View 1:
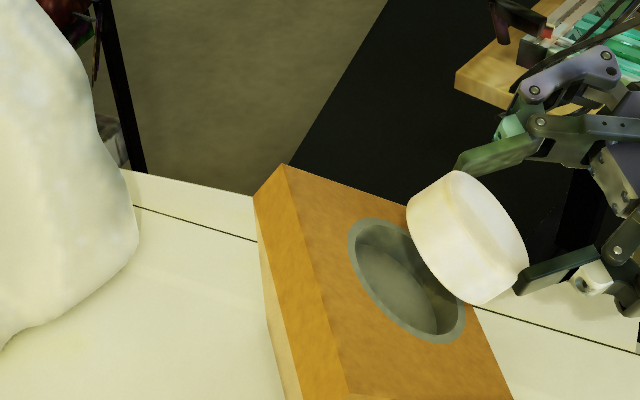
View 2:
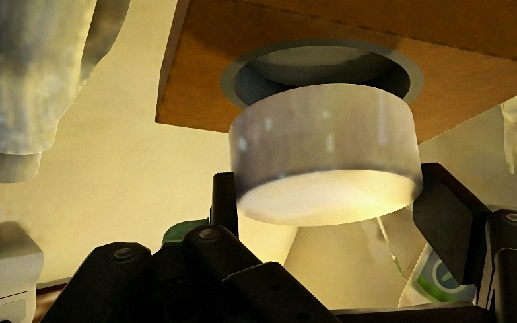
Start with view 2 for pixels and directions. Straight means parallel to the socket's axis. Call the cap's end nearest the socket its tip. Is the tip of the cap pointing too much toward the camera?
No

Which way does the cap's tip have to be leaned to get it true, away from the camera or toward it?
Toward

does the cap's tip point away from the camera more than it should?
yes

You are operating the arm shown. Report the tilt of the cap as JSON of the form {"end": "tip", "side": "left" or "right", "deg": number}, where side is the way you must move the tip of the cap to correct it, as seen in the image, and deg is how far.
{"end": "tip", "side": "right", "deg": 6}

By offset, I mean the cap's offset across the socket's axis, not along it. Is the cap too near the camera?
Yes

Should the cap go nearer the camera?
No
